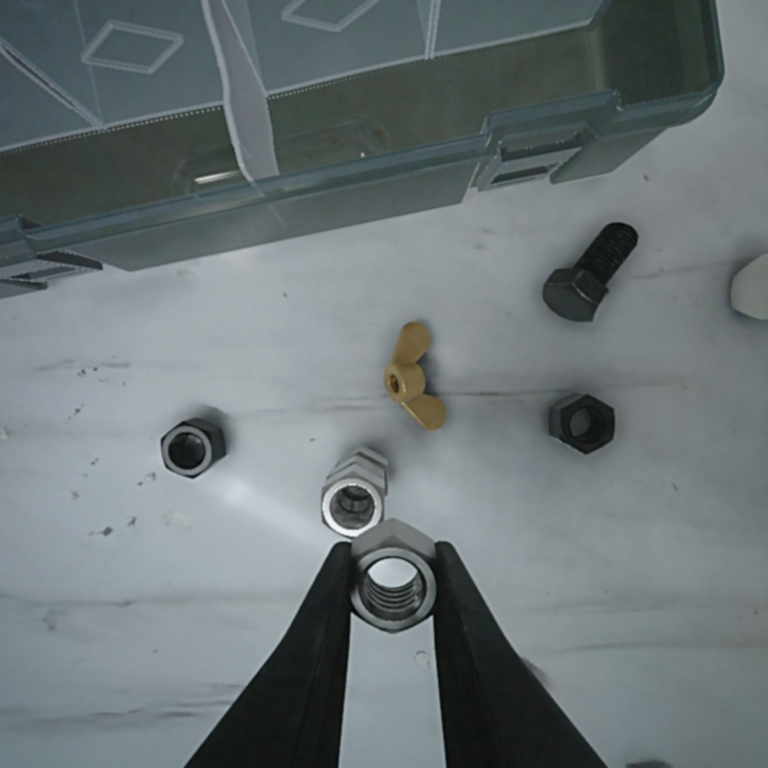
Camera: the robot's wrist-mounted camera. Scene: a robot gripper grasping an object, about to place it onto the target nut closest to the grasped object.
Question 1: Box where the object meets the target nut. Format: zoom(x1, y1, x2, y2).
zoom(310, 430, 530, 650)
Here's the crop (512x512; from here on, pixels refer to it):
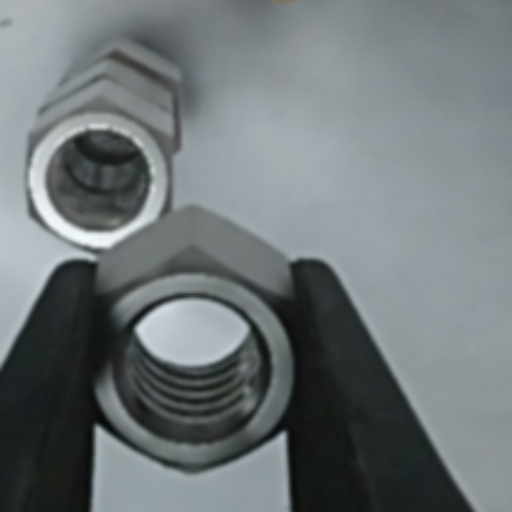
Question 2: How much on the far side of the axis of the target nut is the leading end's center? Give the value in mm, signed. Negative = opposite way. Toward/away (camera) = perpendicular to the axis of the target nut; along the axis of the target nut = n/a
0
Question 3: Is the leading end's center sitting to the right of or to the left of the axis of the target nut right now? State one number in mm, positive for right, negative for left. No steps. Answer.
15
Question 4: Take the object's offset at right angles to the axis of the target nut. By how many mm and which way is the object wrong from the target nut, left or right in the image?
15 mm right
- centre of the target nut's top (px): (97, 180)
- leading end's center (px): (192, 303)
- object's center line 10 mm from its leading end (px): (192, 357)
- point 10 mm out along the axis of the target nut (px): (90, 208)
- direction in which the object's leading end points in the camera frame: [0.03, -0.10, 1.00]
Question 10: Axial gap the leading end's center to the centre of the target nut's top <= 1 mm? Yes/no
no
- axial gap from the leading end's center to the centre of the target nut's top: 31 mm
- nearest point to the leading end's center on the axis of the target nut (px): (69, 283)
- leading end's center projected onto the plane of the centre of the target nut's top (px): (191, 194)
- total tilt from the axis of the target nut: 2°
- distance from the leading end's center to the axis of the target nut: 15 mm
